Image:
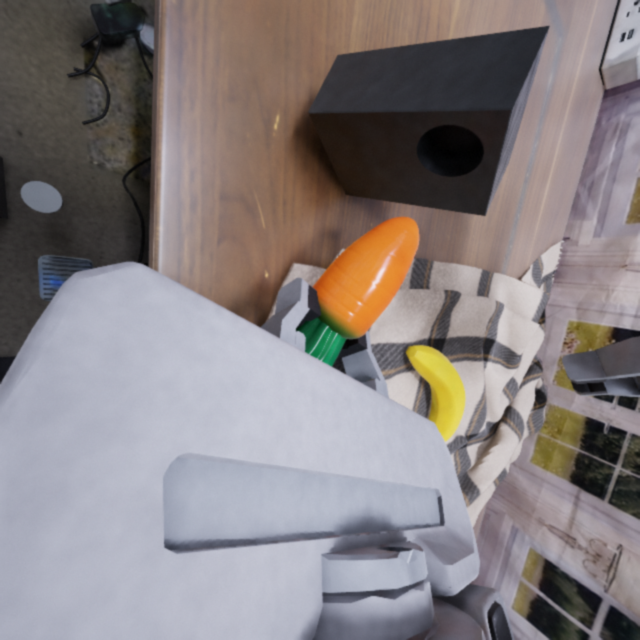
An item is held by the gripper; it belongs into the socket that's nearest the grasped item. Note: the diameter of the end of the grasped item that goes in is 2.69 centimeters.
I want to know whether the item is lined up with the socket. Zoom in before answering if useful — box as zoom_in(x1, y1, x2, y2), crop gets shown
zoom_in(250, 20, 600, 370)
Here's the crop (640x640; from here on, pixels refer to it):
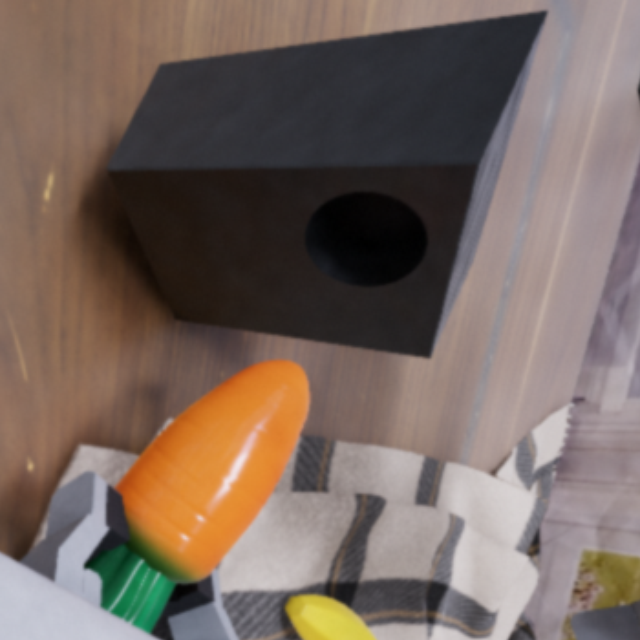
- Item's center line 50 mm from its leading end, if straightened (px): (226, 519)
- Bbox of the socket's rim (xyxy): [305, 191, 427, 286]
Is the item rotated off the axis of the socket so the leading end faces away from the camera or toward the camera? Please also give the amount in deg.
Toward, 9.0°
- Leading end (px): (297, 366)
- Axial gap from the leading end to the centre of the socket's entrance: 29.7 mm
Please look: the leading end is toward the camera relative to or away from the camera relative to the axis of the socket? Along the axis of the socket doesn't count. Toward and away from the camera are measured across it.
Away
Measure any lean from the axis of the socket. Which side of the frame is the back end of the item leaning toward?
Left
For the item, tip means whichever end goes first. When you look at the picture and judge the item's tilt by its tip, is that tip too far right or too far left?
The tip is too far right.
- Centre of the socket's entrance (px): (362, 243)
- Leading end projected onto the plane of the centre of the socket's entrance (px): (338, 279)
